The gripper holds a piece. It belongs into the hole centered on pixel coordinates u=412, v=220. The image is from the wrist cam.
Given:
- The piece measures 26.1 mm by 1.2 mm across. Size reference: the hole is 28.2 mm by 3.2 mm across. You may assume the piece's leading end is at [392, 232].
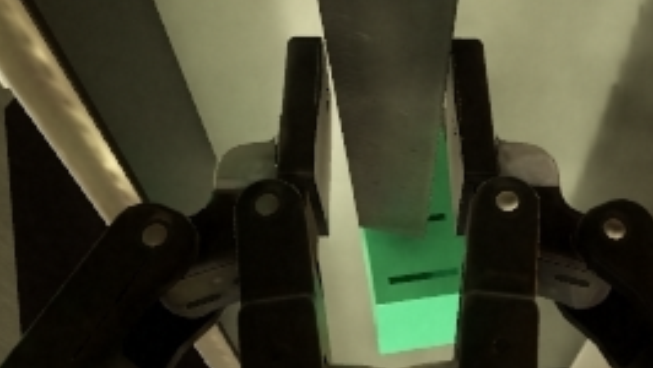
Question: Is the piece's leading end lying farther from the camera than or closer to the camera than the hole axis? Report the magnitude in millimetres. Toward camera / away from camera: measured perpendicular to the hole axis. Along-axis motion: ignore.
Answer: 13.2 mm closer
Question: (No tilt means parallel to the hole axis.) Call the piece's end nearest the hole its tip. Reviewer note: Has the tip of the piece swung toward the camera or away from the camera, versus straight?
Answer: The tip has swung 15.6° away from the camera.
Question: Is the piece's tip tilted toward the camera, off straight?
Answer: No.
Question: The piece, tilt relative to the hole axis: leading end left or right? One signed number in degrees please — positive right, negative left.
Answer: -0.3
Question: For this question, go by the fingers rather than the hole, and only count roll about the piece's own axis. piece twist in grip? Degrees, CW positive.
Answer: +12.4°
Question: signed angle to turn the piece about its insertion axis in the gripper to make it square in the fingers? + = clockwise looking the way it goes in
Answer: -12.4°
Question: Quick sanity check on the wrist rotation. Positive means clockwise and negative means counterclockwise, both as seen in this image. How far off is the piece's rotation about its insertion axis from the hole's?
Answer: 20.4°
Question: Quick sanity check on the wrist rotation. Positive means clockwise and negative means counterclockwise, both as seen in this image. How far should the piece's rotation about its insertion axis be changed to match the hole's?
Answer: -20.4°
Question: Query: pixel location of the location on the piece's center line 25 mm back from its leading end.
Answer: [391, 210]
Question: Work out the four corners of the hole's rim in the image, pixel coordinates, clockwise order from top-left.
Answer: [378, 221], [444, 213], [446, 219], [379, 228]
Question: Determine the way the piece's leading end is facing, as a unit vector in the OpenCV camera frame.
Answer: [-0.06, 0.20, 0.98]
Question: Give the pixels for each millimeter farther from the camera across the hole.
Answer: 2.0
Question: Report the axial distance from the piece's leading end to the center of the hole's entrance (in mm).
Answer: 11.1
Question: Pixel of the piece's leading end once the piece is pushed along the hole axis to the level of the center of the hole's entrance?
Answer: [392, 247]
